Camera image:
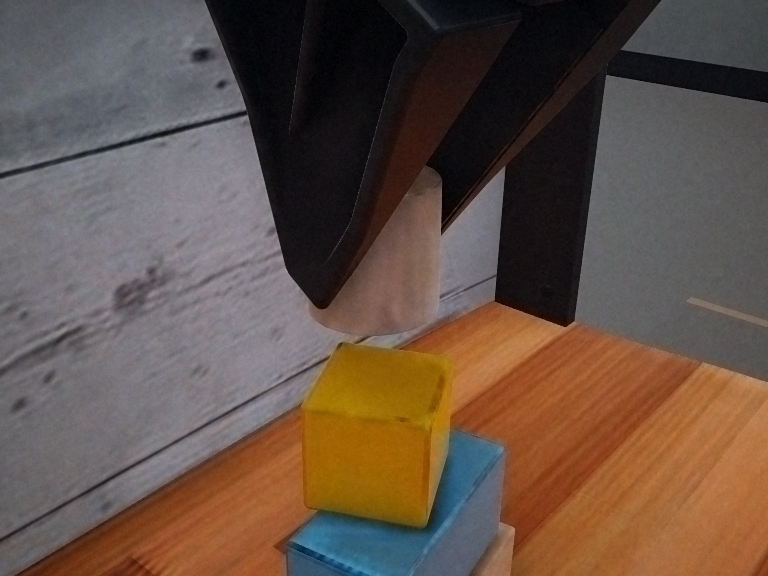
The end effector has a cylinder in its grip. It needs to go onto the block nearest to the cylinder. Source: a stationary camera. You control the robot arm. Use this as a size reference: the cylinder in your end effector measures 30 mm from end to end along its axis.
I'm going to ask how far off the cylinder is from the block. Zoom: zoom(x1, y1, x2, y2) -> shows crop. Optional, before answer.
zoom(210, 180, 530, 500)
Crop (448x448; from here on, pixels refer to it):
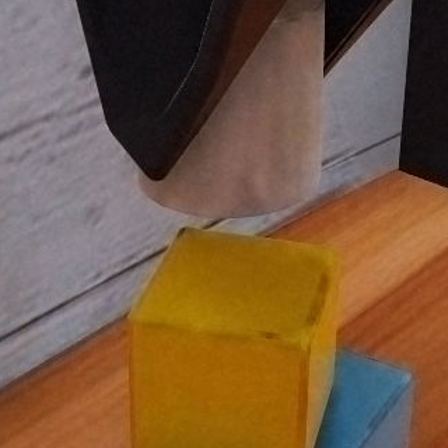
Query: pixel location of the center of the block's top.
(238, 278)
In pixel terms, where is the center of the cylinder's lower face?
(228, 178)
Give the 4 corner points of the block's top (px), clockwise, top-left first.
(179, 222), (342, 245), (309, 343), (124, 314)
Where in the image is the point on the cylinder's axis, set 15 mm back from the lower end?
(227, 90)
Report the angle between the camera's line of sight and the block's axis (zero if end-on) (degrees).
58 degrees
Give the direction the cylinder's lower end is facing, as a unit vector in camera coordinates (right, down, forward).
[0.01, 0.91, 0.42]
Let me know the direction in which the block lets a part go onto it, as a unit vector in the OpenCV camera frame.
[-0.02, 0.90, 0.44]
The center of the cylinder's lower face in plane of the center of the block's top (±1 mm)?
no
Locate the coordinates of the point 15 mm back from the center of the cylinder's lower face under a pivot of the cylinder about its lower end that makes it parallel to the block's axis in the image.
(229, 91)
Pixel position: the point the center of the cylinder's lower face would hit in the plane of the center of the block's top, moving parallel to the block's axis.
(227, 273)
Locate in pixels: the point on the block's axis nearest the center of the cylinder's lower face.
(240, 182)
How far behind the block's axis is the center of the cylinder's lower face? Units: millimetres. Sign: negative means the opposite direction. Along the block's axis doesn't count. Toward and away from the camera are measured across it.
1
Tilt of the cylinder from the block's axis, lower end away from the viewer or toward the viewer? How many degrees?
toward, 2 degrees
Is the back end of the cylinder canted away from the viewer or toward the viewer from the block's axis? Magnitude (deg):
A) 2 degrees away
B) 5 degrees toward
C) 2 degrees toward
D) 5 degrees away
A
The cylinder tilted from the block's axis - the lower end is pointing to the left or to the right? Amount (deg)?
right, 1 degree
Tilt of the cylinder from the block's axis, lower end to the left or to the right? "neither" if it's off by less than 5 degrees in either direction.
neither
